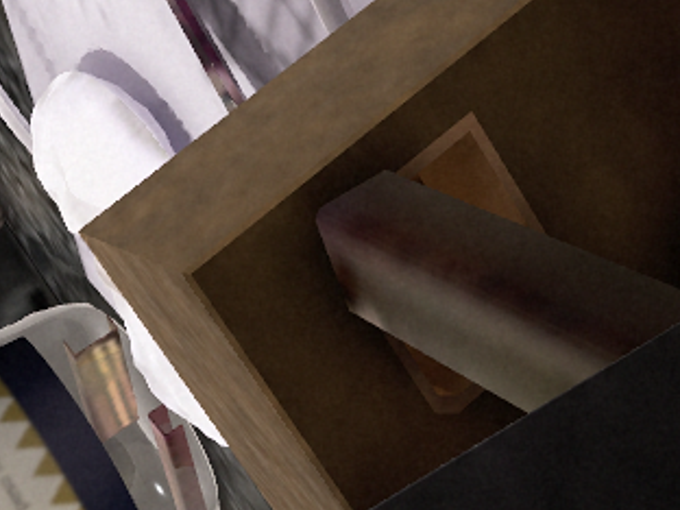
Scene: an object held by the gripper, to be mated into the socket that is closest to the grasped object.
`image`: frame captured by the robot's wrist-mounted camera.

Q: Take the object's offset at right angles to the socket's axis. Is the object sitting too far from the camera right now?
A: No
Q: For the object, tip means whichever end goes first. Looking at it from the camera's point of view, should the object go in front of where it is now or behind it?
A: behind
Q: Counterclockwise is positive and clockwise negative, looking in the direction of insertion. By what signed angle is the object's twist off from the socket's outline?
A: -9°
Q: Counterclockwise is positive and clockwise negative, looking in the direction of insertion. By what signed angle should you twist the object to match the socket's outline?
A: +9°
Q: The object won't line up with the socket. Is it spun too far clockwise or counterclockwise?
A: It's spun 9° too far clockwise.
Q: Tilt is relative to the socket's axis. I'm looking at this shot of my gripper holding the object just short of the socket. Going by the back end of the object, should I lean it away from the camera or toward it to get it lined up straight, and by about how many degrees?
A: Toward the camera, 6°
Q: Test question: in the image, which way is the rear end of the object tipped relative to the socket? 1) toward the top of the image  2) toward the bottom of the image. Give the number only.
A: 2
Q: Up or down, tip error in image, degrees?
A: Up 6°
